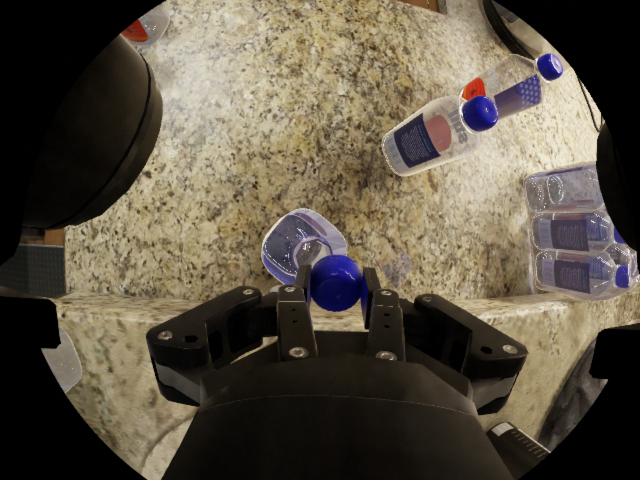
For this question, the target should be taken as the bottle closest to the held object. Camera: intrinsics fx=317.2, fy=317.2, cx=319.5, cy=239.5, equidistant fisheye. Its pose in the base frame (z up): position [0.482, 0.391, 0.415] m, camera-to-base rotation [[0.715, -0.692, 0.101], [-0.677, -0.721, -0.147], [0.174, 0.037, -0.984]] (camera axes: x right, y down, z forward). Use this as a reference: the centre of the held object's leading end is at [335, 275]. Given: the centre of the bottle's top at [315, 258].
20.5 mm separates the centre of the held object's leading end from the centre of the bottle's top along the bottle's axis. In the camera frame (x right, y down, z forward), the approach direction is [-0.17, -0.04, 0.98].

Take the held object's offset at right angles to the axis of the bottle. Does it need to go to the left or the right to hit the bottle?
left
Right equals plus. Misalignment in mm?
9.7 mm
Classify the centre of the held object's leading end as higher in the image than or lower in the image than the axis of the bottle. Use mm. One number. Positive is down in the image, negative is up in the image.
9.1
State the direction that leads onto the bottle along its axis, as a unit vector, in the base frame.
[0.00, 0.00, -1.00]
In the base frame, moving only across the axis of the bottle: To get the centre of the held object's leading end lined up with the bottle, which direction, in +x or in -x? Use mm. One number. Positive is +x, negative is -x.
-0.8
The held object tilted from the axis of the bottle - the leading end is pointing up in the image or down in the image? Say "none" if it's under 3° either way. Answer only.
Up
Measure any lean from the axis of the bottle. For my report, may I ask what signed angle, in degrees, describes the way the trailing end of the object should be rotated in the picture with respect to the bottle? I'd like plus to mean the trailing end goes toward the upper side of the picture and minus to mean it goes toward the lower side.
+23°
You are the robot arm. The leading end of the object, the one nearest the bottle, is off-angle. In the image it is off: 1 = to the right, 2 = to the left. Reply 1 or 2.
1
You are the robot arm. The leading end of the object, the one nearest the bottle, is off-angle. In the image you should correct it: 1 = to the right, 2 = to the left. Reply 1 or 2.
2
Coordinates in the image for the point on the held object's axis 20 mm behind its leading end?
[336, 294]
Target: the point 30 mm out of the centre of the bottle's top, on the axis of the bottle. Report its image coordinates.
[323, 262]
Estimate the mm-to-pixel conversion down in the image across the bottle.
1.5
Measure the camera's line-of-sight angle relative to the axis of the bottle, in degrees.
11°
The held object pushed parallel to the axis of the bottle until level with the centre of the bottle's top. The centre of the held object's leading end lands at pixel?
[329, 271]
